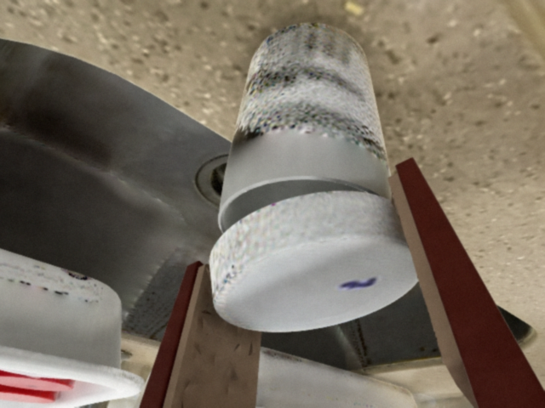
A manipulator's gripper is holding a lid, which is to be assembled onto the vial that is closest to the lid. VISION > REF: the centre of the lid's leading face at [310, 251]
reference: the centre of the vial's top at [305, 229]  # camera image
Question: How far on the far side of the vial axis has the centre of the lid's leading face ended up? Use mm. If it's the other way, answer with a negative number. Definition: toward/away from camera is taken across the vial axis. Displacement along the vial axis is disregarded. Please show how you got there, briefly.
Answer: Leading end at [310, 251], vial at [305, 229]
Gap along the axis ≈ 5.4 mm
Pushed straight on, it lands at [310, 229]
Its miss has a component of 0.5 px nearer to the camera
Scale that way ≈ 2.22 px/mm
Offset = 0.5 / 2.22 = 0.2 mm
Answer: -0.2

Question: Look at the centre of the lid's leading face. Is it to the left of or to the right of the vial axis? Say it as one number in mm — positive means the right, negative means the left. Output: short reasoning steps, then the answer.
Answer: Leading end at [310, 251], vial at [305, 229]
Gap along the axis ≈ 5.4 mm
Pushed straight on, it lands at [310, 229]
Its miss has a component of 4.9 px to the right
Scale that way ≈ 4.55 px/mm
Offset = 4.9 / 4.55 = 1.1 mm
Answer: 1.1

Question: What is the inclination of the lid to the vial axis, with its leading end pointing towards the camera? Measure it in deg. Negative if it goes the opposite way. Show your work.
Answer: If it were straight, the lid would be seen about 64° from end-on
It's seen about 62° from end-on
Its rear end leans 64 - 62 = 2° nearer to the camera, so its leading end points further from the camera
Answer: -2

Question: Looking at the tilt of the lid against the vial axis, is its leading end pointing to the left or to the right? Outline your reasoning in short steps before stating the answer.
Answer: Leading end at [310, 251]
10 mm back along its center line: [320, 295]
If it were straight, that would be at [309, 296]
The difference has a component of 10.7 px to the right
At about 5.03 px/mm, that's 10.7 / 5.03 = 2.1 mm
Its rear end leans asin(2.1 / 10) = 12° that way, so its leading end points to the left
Answer: Left

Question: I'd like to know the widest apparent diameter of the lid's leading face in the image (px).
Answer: 204 px

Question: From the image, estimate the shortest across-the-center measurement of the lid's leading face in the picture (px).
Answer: 97 px

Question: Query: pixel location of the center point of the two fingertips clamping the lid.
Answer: [315, 255]

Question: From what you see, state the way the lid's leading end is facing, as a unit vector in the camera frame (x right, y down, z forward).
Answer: [-0.15, -0.80, 0.58]

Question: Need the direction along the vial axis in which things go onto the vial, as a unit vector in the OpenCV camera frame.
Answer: [0.06, -0.84, 0.54]

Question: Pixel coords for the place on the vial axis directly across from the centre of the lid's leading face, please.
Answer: [305, 251]
